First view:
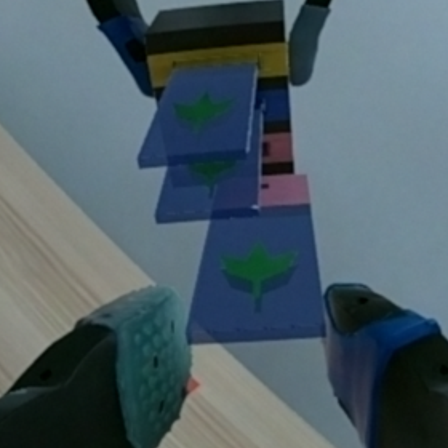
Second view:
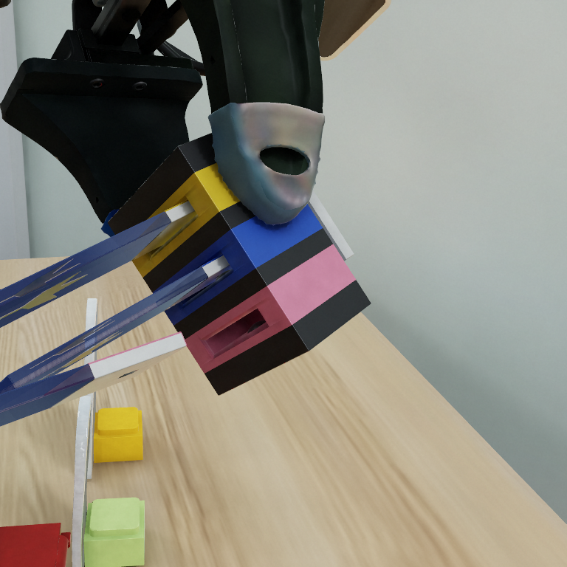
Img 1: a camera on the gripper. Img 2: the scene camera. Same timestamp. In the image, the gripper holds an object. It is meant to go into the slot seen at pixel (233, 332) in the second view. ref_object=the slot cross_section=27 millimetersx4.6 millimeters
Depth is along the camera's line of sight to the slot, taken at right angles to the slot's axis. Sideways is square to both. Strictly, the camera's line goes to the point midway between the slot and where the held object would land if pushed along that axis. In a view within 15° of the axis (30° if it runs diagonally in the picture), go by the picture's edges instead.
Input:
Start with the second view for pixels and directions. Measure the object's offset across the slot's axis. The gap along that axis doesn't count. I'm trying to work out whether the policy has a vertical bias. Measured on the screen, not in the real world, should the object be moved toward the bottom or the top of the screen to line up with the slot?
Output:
Bottom

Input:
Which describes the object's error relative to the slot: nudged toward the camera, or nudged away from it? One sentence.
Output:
It's nudged toward the camera.

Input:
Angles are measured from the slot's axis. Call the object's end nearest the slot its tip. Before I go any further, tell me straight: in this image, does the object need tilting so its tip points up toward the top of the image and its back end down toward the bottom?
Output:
Yes

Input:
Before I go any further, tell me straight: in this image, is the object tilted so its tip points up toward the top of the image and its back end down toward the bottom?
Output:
No
